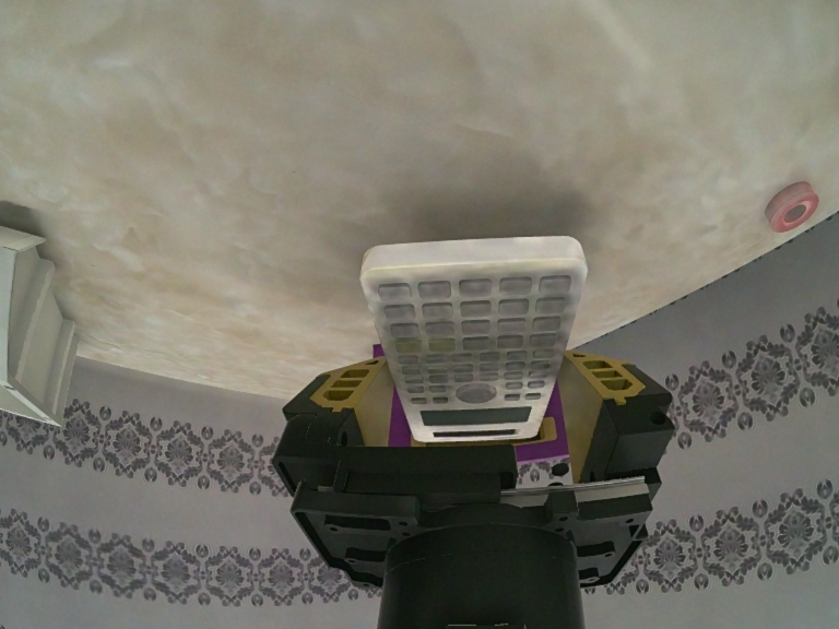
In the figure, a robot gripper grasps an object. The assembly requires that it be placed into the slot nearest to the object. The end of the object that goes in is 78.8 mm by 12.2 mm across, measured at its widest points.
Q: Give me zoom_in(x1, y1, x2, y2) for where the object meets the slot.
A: zoom_in(320, 170, 630, 480)
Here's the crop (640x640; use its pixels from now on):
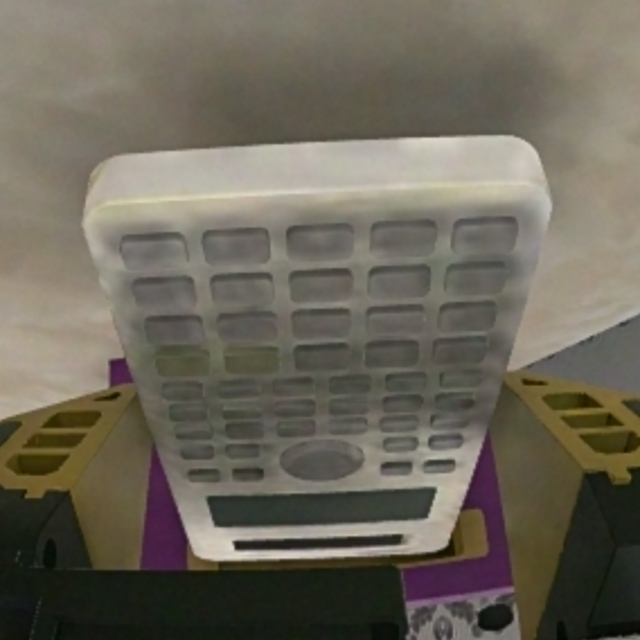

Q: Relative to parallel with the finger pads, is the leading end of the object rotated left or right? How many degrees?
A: 0 degrees

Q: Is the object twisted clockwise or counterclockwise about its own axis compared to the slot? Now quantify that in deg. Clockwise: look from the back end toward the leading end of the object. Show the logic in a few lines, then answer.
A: Across its leading end, its midline runs from (204, 544) to (435, 535)
Matched to the slot, that would run from (204, 551) to (434, 528)
So it's rolled about 4° clockwise
Answer: Clockwise, 4 degrees

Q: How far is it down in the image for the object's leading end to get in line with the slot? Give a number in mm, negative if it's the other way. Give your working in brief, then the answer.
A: Leading end at (320, 541), slot at (338, 550)
Gap along the axis ≈ 1.9 mm
Pushed straight in, it lands at (320, 542)
Its miss has a component of 9.2 px up in the image
Scale that way ≈ 3.08 px/mm
Offset = 9.2 / 3.08 = 3.0 mm
Answer: +3.0

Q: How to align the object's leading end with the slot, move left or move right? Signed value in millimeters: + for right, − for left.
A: +5.4

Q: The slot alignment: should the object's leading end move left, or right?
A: Right

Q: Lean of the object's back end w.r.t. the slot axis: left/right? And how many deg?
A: Right, 1 degree

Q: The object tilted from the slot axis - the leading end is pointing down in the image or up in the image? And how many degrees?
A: Down, 11 degrees

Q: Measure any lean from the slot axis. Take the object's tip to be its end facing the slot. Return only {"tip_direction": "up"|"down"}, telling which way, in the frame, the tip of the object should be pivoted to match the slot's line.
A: {"tip_direction": "up"}

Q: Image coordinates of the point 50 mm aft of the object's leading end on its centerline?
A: (320, 475)

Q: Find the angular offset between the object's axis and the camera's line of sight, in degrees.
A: 20 degrees

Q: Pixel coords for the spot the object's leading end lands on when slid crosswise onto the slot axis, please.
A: (338, 549)

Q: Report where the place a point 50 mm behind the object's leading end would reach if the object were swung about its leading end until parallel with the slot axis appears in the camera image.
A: (319, 509)
